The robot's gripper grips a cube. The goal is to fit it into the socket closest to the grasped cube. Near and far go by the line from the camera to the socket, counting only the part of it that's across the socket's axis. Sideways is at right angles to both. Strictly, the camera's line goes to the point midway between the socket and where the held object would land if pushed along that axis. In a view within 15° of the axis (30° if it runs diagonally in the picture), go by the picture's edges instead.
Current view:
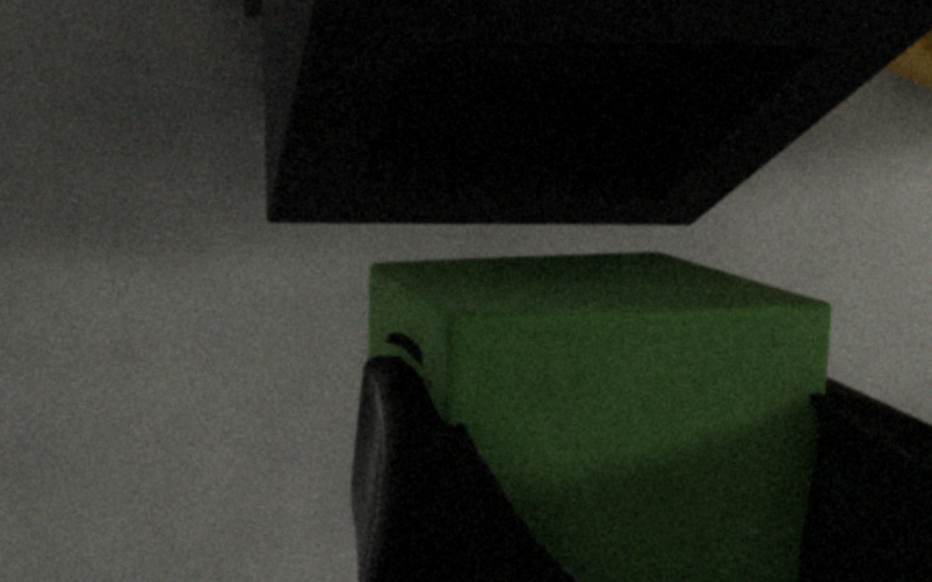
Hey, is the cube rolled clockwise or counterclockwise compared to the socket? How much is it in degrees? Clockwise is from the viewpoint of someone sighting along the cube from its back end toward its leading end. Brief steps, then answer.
Across its leading end, its midline runs from [402, 282] to [737, 271]
Matched to the socket, that would run from [401, 281] to [739, 272]
So it's rolled about 1° clockwise
So: clockwise, 1°
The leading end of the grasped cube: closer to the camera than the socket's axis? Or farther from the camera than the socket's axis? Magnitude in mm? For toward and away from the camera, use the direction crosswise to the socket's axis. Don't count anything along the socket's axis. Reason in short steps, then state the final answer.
Leading end at [570, 277], socket at [556, 131]
Gap along the axis ≈ 16.4 mm
Pushed straight in, it lands at [553, 133]
Its miss has a component of 1.8 px farther from the camera
Scale that way ≈ 3.83 px/mm
Offset = 1.8 / 3.83 = 0.5 mm
So: farther, 0.5 mm
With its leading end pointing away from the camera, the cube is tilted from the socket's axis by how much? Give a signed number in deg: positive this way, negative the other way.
-26
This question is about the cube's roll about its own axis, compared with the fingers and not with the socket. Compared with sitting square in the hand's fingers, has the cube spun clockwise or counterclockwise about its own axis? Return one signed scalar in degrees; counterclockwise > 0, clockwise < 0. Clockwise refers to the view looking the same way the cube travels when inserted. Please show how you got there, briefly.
Across its leading end, its midline runs from [402, 282] to [737, 271]
Square in the fingers, that would run from [402, 282] to [737, 271]
So it's rolled about 0°
So: 0
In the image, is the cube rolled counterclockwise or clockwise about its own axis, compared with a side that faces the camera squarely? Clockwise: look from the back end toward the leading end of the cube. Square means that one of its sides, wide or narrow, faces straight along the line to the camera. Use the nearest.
clockwise
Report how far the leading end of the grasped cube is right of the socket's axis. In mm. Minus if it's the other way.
-0.3
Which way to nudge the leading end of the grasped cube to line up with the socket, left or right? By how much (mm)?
right, 0.3 mm
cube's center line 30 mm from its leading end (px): [564, 553]
